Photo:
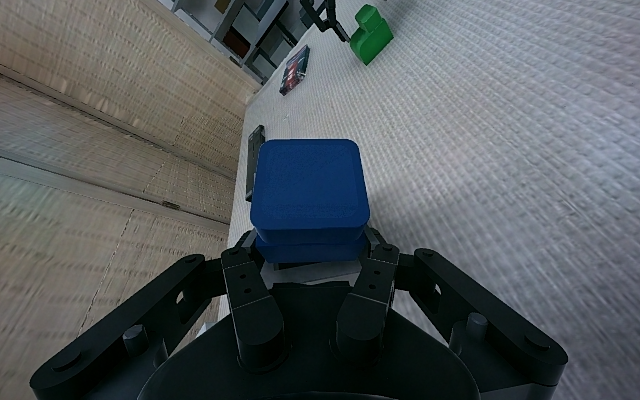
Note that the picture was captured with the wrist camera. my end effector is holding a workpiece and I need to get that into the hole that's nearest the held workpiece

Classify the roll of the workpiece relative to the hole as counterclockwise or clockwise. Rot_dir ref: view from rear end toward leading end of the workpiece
Clockwise
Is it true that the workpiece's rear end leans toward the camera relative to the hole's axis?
Yes
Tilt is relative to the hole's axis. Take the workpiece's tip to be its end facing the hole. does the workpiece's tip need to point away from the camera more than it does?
no
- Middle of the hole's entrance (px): (311, 226)
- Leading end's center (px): (311, 221)
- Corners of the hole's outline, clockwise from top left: (269, 202), (339, 193), (360, 255), (273, 270)
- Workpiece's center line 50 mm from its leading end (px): (310, 186)
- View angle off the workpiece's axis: 24 degrees
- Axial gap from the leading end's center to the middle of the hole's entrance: 7.8 mm
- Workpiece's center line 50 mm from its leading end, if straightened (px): (310, 175)
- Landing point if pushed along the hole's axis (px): (311, 227)
